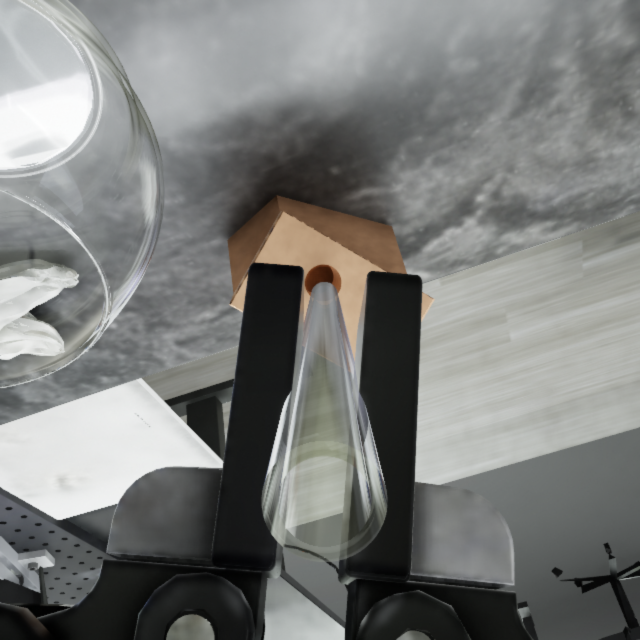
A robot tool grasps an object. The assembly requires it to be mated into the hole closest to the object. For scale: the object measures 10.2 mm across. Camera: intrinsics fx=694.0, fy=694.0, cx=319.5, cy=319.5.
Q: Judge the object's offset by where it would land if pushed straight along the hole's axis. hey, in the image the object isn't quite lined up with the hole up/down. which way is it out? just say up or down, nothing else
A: down
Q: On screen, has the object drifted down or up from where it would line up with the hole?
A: Down
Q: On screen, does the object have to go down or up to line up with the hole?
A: Up
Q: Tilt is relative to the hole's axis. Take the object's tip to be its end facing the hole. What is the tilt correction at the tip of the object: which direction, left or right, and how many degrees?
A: Left, 5°
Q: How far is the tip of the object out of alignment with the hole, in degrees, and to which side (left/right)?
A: 5 degrees, right
